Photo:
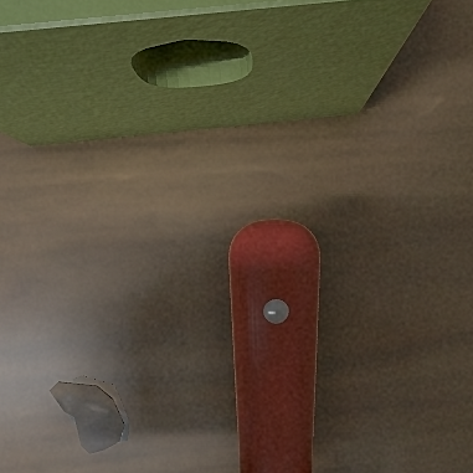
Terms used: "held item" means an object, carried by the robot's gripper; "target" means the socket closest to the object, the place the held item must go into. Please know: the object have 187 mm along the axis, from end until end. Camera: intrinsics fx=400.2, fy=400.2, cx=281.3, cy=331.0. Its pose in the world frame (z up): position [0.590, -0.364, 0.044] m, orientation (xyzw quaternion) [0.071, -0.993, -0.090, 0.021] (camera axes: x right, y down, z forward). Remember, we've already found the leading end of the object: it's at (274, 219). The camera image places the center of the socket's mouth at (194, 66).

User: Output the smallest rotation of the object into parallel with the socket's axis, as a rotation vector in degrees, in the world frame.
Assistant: [1, 0, 6]
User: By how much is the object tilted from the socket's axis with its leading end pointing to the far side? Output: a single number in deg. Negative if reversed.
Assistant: -1
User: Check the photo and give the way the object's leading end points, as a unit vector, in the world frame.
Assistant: [0.15, -0.99, 0.01]
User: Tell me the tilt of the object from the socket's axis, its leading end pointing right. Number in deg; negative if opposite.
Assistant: +6
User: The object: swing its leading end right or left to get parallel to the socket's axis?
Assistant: Left
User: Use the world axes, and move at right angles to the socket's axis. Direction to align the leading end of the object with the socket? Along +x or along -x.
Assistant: +x
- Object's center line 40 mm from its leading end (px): (275, 427)
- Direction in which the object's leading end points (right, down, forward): [0.00, -0.98, -0.19]
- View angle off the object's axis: 85 degrees
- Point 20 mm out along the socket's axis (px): (210, 190)
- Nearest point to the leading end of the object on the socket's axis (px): (214, 225)
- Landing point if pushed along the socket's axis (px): (257, 58)
